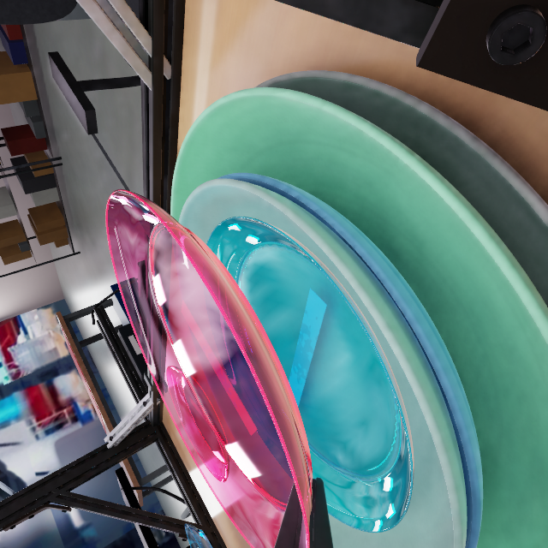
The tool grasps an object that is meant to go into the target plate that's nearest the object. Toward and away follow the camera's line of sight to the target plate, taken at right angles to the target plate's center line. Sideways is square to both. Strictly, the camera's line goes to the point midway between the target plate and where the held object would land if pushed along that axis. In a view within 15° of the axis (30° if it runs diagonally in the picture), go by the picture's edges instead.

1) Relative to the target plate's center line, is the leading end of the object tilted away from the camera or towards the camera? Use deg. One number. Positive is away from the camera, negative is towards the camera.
-1.5
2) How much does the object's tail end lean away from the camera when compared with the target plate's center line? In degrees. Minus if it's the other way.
1.5
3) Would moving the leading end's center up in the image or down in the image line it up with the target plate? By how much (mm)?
20.3 mm down
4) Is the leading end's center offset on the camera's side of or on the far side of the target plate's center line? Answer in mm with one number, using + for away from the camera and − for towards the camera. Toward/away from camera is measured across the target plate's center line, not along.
-17.8
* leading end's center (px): (216, 365)
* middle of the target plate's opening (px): (271, 388)
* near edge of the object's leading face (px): (265, 326)
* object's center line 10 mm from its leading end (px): (195, 376)
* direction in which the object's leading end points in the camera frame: [0.81, -0.36, 0.46]
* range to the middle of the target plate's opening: 21.1 cm
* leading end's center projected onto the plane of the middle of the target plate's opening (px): (264, 341)
